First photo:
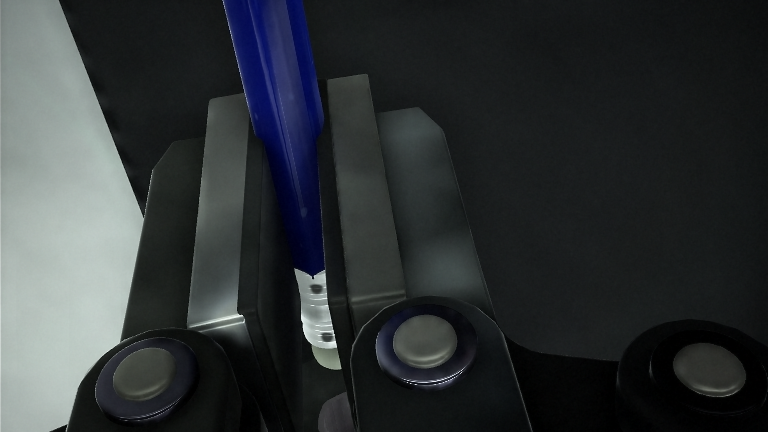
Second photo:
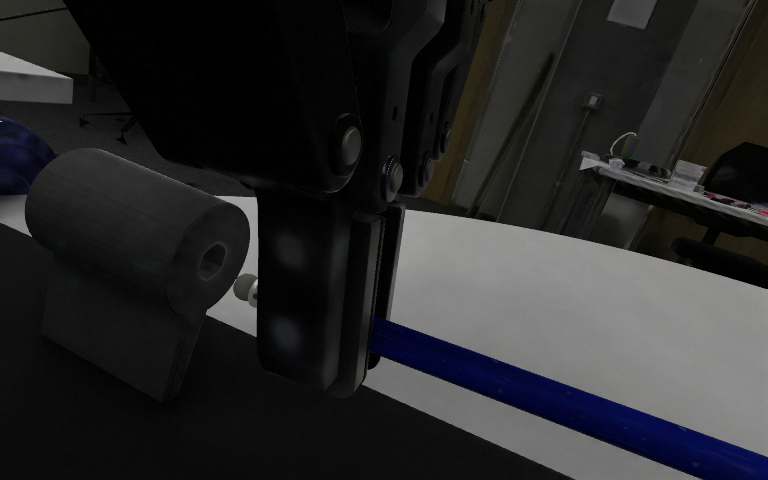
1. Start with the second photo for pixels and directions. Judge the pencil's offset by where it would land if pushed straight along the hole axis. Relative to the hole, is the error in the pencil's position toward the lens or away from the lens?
Away from the lens

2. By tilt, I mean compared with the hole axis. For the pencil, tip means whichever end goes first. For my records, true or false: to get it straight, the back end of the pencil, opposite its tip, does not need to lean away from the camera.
False

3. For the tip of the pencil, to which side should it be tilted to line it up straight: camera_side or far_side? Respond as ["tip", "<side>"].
["tip", "camera_side"]

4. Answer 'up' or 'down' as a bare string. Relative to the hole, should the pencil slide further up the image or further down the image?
up

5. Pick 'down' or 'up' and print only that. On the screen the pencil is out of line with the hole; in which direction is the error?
down

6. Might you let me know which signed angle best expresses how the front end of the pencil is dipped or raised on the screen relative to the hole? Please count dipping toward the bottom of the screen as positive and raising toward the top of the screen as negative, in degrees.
+4°

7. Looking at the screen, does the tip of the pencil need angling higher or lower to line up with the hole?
Higher
